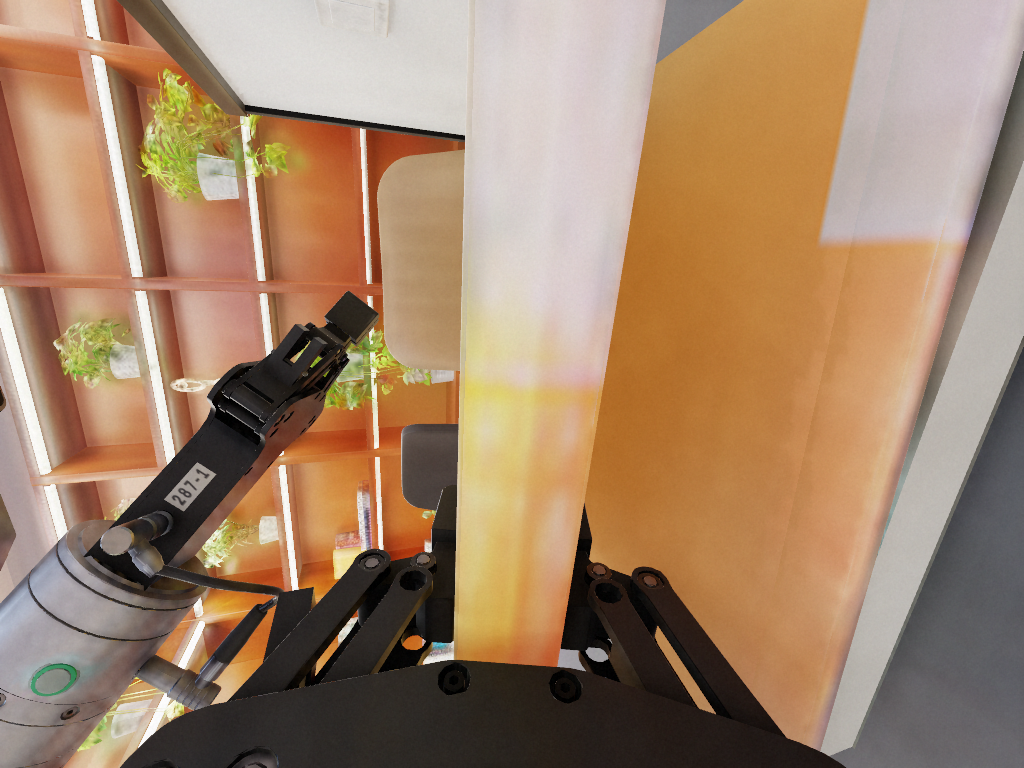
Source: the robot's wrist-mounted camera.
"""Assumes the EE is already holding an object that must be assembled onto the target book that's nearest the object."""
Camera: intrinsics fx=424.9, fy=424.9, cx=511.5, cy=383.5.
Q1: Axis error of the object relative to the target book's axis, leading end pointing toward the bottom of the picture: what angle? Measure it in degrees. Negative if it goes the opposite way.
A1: 7
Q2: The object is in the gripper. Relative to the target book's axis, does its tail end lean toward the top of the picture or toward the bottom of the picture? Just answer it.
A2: up
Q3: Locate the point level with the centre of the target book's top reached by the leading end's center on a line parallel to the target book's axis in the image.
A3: [648, 408]
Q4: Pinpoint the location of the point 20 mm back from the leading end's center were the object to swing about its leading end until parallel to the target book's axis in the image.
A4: [487, 419]
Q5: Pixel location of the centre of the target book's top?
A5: [649, 387]
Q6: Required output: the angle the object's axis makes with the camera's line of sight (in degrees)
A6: 84°
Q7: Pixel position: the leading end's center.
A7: [545, 415]
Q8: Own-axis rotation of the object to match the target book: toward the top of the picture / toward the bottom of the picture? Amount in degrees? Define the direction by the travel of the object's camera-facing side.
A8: up, 8°
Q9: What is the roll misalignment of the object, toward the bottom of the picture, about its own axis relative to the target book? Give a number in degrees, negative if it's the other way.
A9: 8
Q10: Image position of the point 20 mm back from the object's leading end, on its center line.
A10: [486, 411]
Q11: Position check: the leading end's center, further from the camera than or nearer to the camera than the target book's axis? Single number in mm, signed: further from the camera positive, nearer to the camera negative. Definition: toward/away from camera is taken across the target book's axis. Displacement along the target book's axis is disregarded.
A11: 1.8
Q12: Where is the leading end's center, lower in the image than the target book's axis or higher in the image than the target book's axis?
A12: lower
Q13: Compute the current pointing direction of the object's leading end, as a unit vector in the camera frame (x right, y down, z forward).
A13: [1.00, 0.07, 0.01]
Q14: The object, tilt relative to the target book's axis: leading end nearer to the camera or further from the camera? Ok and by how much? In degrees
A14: nearer, 16°
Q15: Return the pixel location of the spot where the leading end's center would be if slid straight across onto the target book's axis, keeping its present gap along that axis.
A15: [545, 393]
